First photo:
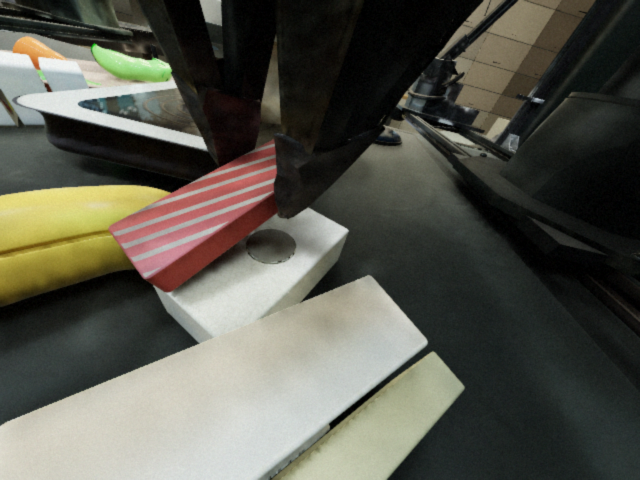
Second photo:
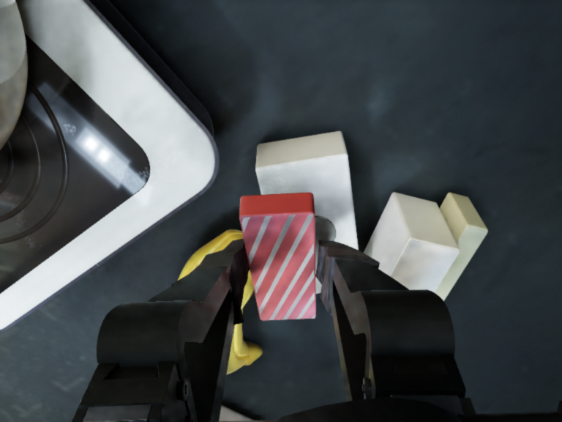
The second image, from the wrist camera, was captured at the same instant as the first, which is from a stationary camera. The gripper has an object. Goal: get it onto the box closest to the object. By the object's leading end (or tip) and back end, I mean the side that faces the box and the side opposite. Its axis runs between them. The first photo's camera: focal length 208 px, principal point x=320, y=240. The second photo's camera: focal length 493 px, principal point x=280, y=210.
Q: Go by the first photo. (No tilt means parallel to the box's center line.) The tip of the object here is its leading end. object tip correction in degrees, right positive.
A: -13

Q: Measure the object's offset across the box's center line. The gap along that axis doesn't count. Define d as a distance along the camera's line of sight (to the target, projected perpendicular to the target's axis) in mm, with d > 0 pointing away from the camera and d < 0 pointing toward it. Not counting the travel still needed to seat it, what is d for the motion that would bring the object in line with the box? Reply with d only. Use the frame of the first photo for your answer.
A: -10.3

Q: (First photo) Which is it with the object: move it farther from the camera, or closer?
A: Move it closer to the camera, 10.3 mm.

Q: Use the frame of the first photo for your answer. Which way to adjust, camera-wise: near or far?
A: Near.

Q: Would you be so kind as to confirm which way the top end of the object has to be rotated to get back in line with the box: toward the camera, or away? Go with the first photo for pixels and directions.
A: Away

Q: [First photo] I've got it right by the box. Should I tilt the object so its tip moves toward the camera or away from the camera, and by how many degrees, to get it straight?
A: Tip toward the camera, 11°

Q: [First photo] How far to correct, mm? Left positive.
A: -8.1 mm

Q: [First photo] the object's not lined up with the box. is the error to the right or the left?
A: to the left
